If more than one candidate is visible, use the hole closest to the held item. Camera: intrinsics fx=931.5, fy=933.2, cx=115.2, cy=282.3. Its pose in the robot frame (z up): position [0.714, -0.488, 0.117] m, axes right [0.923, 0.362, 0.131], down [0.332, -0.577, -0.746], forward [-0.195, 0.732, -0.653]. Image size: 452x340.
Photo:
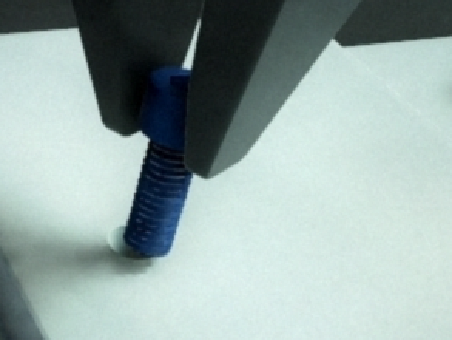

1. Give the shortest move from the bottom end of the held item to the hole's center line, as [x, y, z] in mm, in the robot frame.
[-2.9, 3.3, 0.0]
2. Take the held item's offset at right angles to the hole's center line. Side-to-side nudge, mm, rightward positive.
-2.0 mm
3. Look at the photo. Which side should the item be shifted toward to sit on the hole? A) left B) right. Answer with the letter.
A
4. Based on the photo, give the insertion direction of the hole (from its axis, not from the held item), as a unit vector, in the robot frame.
[0.00, 0.00, -1.00]
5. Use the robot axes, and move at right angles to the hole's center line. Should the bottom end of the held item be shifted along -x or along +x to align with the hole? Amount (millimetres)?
-x, 2.9 mm
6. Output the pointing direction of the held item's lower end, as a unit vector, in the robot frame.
[-0.04, -0.13, -0.99]
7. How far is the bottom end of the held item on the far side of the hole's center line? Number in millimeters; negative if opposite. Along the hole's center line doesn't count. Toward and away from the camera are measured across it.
-3.9
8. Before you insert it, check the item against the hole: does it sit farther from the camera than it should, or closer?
Closer
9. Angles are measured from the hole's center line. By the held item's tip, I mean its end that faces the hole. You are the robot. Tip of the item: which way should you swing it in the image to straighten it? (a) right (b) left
a
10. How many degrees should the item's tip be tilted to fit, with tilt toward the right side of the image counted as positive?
4°
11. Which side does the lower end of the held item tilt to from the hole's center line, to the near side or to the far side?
near side
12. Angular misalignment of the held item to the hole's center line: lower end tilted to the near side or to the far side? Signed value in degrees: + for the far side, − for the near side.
-7
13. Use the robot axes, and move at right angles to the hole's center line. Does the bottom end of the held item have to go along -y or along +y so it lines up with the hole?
+y
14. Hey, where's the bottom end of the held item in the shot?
(146, 244)
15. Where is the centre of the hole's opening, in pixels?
(134, 241)
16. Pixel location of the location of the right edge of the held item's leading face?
(171, 250)
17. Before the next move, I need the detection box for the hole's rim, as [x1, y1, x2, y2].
[108, 224, 161, 258]
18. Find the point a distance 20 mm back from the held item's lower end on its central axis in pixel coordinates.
(177, 135)
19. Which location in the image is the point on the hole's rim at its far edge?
(138, 225)
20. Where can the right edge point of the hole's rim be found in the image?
(161, 246)
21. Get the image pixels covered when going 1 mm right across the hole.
5.9
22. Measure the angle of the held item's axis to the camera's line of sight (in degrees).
59°
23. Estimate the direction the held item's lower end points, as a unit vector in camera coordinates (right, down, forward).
[-0.21, 0.80, 0.56]
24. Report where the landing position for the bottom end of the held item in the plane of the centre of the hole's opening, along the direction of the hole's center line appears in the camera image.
(144, 257)
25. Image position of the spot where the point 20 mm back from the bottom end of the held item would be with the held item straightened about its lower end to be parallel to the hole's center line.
(167, 140)
